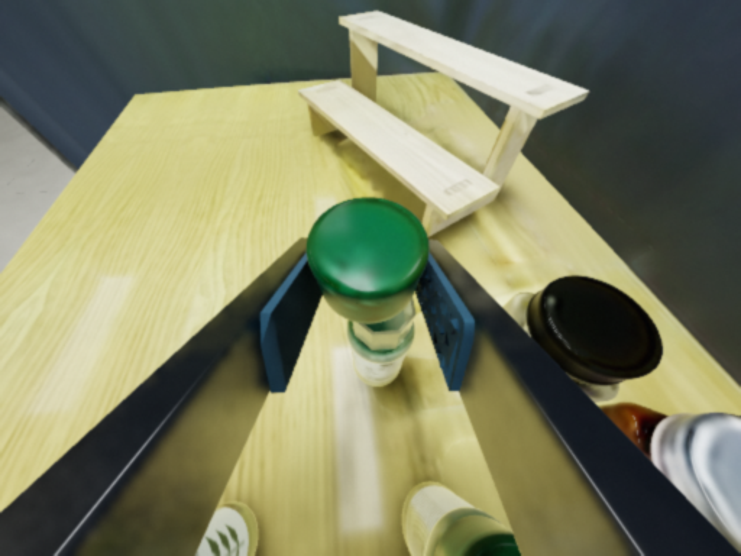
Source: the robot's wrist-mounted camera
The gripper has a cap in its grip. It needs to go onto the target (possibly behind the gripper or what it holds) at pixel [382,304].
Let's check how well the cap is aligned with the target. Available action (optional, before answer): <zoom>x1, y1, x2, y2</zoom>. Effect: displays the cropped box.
<zoom>270, 180, 460, 370</zoom>
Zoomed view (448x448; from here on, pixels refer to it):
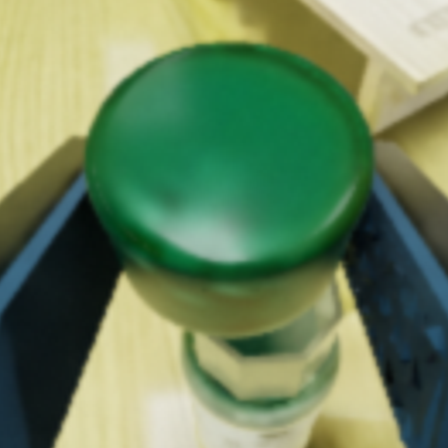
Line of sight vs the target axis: 27°
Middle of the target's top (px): [264, 292]
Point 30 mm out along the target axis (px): [275, 194]
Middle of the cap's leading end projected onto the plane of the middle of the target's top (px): [230, 290]
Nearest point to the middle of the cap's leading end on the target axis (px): [271, 233]
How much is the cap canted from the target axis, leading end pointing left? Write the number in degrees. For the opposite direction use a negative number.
0
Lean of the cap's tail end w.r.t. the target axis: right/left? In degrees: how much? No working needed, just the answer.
0°
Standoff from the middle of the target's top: 19.9 mm
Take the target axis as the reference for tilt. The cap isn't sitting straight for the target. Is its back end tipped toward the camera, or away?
Toward
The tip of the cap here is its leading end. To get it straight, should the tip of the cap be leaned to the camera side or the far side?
Lean it 5° to the camera side.
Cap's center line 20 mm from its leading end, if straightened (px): [230, 145]
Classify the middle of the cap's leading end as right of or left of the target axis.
Left
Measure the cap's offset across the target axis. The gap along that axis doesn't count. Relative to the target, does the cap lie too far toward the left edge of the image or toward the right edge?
It lies too far toward the left edge.
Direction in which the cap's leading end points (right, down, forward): [0.00, 0.47, 0.88]
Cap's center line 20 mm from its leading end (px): [229, 155]
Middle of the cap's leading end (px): [230, 231]
